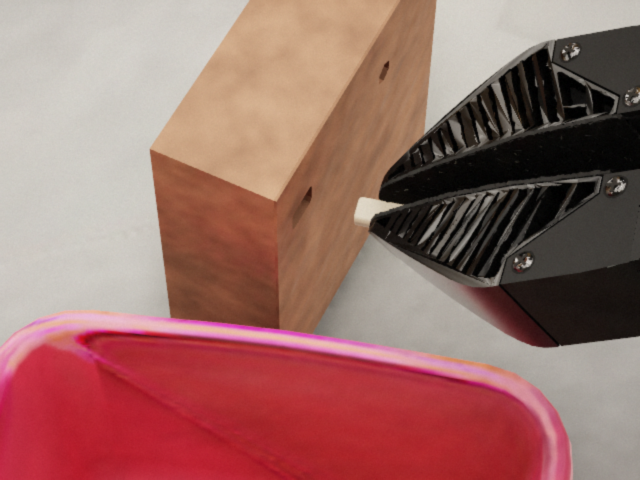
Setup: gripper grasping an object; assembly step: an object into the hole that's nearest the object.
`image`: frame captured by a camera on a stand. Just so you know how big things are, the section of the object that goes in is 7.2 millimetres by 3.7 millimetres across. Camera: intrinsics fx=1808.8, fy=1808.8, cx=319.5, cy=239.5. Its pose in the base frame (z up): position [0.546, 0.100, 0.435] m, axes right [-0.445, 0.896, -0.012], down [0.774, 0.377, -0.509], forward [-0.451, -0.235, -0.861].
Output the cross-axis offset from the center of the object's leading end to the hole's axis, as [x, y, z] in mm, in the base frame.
[7.4, 0.0, 4.4]

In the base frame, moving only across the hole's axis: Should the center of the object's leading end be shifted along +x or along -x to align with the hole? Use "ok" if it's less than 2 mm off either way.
+x

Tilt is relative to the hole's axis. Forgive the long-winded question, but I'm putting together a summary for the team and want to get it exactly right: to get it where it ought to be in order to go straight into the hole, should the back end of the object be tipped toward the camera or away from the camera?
Toward

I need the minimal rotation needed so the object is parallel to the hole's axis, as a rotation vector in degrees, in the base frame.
[-1, 0, -12]

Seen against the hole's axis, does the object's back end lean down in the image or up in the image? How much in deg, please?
Up, 11°

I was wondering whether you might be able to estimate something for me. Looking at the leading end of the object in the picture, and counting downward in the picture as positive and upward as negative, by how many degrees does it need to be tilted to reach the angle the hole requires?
-11°

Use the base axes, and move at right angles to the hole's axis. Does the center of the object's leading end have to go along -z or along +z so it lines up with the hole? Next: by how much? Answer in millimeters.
+z, 4.4 mm

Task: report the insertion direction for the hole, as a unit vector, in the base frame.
[0.00, -1.00, 0.00]

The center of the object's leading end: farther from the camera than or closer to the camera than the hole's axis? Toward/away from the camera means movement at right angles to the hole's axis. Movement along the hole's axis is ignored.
Farther

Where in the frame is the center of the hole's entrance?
[302, 208]

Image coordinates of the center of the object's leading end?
[356, 210]

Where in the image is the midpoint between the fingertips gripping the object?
[381, 216]

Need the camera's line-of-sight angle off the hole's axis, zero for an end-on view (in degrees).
75°

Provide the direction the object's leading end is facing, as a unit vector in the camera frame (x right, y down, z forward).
[-0.97, -0.19, 0.15]

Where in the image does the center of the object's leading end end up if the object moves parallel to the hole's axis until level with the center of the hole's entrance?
[316, 194]

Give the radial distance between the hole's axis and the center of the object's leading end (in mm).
8.6 mm
